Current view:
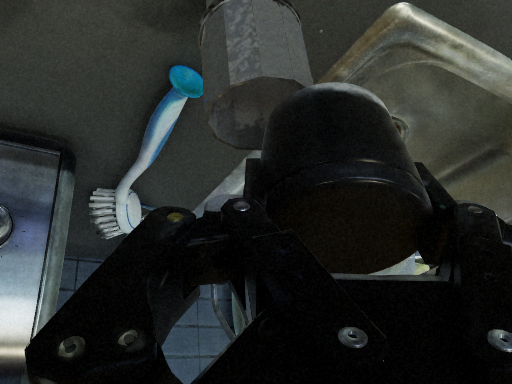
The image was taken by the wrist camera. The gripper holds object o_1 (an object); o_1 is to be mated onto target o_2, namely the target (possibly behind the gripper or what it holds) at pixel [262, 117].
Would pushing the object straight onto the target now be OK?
No. Swing the object's rear end 5° right and 11° farther from the camera, pivoting on its leading end. Shift the object 25 mm left and 1 mm farther from the camera. Then push it straight on.
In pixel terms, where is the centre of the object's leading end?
(326, 132)
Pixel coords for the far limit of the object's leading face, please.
(329, 172)
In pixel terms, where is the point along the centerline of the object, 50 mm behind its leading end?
(339, 234)
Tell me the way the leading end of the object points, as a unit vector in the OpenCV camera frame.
[0.01, -0.77, 0.64]
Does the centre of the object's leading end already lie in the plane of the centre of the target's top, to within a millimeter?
No
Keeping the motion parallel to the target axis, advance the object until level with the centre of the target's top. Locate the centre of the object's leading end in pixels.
(320, 105)
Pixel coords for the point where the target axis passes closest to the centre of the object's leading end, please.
(266, 144)
